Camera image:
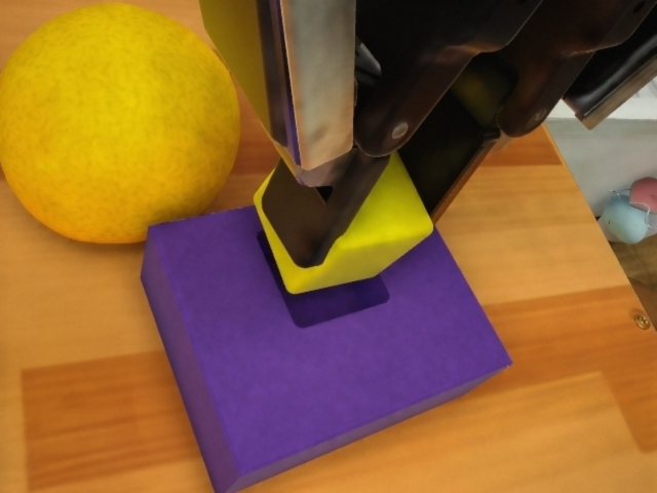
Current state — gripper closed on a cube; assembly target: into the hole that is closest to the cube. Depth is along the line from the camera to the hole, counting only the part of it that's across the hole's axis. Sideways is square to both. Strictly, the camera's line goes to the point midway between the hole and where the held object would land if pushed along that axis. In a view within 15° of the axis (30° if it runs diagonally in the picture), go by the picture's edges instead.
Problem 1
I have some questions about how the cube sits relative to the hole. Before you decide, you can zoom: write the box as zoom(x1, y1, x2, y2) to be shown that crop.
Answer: zoom(190, 110, 470, 390)
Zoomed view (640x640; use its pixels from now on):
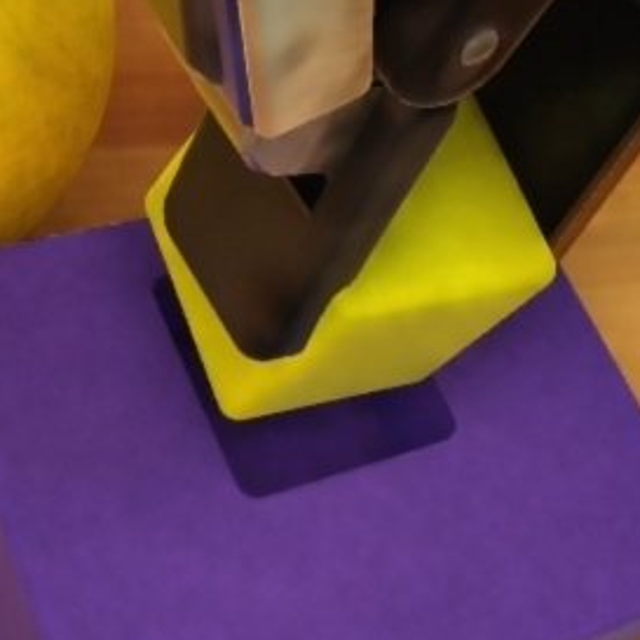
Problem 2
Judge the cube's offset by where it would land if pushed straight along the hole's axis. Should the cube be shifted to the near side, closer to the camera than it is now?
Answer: Yes
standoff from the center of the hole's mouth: 6.7 mm
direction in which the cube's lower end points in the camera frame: [-0.47, 0.44, 0.77]
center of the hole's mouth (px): [306, 357]
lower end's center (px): [282, 293]
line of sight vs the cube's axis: 40 degrees
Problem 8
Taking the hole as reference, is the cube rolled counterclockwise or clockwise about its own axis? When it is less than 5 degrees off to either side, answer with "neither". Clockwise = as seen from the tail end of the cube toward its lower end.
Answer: neither
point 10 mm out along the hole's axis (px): [333, 316]
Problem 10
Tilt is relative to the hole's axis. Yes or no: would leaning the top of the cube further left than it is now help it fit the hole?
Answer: yes
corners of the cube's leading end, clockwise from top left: [135, 198], [336, 177], [422, 384], [220, 428]
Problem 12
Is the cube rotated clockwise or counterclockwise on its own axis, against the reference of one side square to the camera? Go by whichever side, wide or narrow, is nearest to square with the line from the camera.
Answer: clockwise
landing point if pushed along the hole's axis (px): [265, 322]
